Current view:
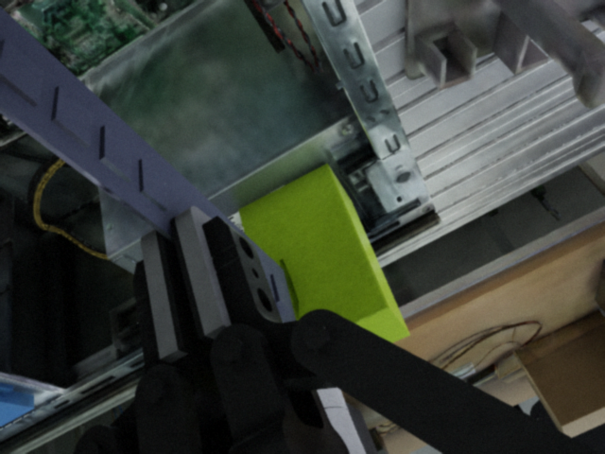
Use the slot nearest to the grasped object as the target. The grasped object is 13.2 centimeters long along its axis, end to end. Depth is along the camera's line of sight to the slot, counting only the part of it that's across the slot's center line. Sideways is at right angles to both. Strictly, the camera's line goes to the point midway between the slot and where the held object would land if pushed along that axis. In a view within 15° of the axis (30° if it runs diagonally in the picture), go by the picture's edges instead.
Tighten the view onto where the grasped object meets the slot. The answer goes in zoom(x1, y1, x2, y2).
zoom(30, 60, 400, 430)
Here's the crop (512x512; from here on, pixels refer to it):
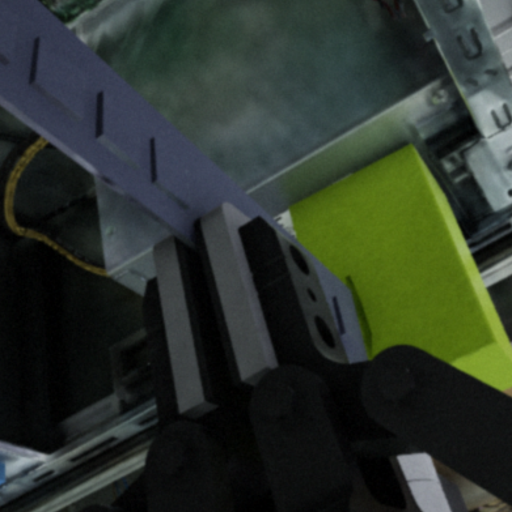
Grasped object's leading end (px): (359, 333)
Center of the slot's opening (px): (358, 315)
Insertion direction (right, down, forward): [0.39, 0.45, 0.80]
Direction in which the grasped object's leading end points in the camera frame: [0.43, 0.50, 0.75]
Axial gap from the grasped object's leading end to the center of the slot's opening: 21 mm
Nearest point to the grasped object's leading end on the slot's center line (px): (329, 290)
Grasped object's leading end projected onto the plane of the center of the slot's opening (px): (387, 356)

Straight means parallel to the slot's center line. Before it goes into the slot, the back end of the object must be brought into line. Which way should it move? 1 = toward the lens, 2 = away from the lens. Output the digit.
1

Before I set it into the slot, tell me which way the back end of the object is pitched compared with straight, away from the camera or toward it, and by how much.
Away from the camera by 5°

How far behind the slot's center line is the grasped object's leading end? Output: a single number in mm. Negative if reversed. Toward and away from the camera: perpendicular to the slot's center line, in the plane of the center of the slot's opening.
-17

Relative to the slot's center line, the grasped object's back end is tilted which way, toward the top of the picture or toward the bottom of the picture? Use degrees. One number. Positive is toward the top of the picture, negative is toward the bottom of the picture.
1
